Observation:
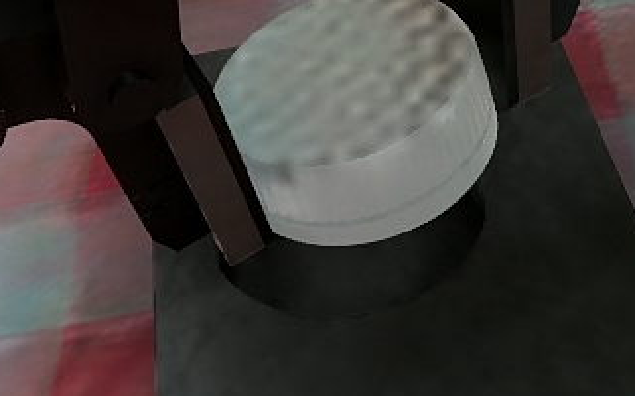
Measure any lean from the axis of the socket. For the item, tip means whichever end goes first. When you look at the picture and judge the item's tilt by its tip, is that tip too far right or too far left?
The tip is too far right.
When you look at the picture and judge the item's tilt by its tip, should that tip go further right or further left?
The tip should go further left.
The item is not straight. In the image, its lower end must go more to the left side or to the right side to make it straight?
left
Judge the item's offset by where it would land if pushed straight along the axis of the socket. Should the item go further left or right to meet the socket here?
left
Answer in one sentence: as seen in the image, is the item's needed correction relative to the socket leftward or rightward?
Its needed correction is leftward.
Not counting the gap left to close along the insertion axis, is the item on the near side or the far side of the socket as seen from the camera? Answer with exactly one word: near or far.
near
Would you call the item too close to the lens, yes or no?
Yes
